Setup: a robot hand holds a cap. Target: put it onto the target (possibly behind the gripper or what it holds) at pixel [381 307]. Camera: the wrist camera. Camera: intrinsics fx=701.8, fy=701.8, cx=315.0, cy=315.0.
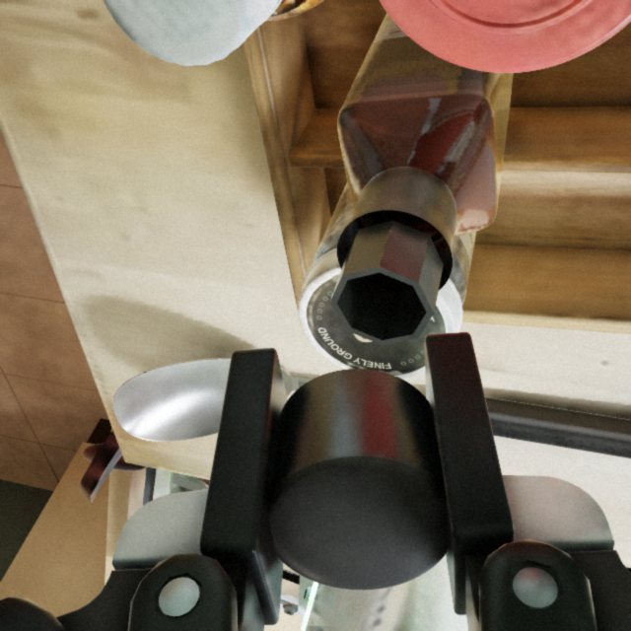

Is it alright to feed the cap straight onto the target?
No. Tilt the cap's rear end 10° to the left and 13° away from the viewer, pivoting on its leading end. Shift the cap 2 mm to the left and 6 mm away from the viewer. Then guide it straight on.
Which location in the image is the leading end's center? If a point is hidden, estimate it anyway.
(357, 433)
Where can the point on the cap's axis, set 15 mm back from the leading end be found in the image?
(358, 503)
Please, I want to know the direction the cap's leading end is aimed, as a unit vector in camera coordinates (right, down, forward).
[0.04, -0.53, 0.85]
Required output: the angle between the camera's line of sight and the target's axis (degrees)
43
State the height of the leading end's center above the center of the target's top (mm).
37
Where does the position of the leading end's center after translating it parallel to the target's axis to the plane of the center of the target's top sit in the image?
(395, 288)
